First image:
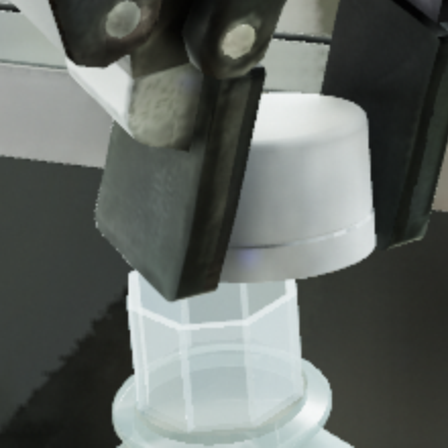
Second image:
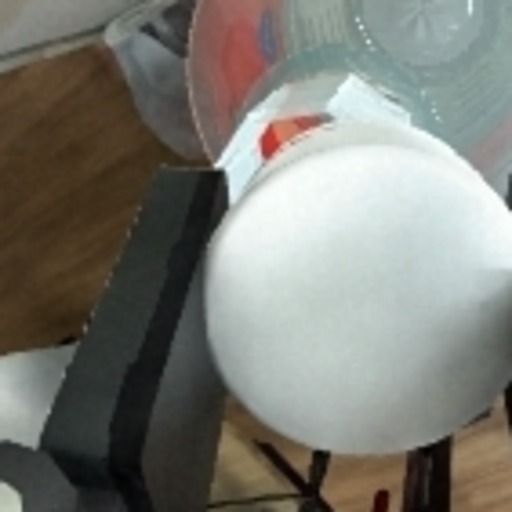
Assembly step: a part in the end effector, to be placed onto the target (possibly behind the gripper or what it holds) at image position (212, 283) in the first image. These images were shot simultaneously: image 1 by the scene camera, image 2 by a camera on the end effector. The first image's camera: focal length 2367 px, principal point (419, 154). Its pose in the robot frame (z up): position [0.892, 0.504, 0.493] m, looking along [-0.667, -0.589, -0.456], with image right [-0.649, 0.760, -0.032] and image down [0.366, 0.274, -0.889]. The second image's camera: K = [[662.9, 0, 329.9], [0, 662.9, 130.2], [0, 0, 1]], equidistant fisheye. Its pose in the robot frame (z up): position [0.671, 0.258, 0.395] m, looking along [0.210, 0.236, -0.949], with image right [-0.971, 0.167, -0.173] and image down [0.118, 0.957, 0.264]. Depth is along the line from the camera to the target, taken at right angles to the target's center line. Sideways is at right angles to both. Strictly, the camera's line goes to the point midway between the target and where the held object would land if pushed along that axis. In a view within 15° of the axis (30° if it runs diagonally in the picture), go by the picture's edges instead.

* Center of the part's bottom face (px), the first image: (267, 251)
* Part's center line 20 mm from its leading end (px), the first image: (259, 116)
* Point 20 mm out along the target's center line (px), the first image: (201, 160)
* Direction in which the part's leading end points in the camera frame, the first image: [0.05, 0.97, 0.25]
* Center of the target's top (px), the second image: (310, 202)
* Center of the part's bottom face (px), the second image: (365, 252)
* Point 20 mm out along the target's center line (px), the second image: (267, 279)
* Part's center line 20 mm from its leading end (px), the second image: (367, 315)
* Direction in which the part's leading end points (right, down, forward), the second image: [0.04, -0.09, 0.99]
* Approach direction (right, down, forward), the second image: [0.17, -0.26, 0.95]
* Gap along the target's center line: 4.3 mm
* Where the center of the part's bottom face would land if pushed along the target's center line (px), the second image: (369, 237)
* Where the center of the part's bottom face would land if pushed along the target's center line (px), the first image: (269, 276)
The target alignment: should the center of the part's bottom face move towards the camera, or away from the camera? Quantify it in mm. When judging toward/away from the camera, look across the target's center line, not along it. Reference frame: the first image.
Towards, 0.6 mm
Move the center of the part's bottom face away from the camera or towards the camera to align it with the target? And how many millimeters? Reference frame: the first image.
Towards, 0.6 mm
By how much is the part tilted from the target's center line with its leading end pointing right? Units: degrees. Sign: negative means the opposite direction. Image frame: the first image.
-0.5
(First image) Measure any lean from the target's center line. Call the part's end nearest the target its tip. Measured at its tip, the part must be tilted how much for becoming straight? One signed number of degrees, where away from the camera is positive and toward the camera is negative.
+12.7°
